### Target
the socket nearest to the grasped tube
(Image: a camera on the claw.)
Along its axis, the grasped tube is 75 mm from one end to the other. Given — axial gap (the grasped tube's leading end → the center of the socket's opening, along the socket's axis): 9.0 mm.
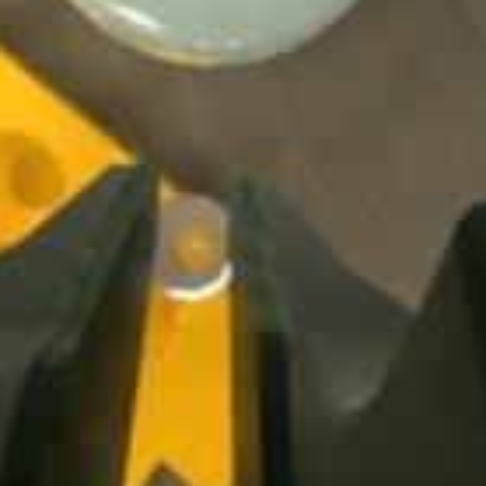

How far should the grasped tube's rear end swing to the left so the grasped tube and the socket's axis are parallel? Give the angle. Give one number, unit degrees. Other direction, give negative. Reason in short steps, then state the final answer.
Leading end at [197, 247]
50 mm back along its center line: [192, 246]
If it were straight, that would be at [219, 278]
The difference has a component of 26.6 px to the left
At about 7.05 px/mm, that's 26.6 / 7.05 = 3.8 mm
Its rear end leans asin(3.8 / 50) = 4° that way, so its leading end points to the right
Answer: -4

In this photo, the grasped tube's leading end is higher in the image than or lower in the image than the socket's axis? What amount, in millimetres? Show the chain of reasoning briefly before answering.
Leading end at [197, 247], socket at [136, 295]
Gap along the axis ≈ 9.0 mm
Pushed straight in, it lands at [194, 243]
Its miss has a component of 51.7 px toward the top of the picture
Scale that way ≈ 5.56 px/mm
Offset = 51.7 / 5.56 = 9.3 mm
Answer: 9.3 mm higher

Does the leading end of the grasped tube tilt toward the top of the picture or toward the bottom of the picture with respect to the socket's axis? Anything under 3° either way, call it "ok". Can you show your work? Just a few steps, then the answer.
Leading end at [197, 247]
50 mm back along its center line: [192, 246]
If it were straight, that would be at [219, 278]
The difference has a component of 32.6 px toward the top of the picture
At about 7.49 px/mm, that's 32.6 / 7.49 = 4.4 mm
Its rear end leans asin(4.4 / 50) = 5° that way, so its leading end points toward the bottom of the picture
Answer: down

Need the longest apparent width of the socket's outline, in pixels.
123

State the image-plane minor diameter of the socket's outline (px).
114

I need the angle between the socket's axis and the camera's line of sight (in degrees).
7

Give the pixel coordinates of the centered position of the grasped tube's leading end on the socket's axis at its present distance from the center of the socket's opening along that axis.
[136, 302]
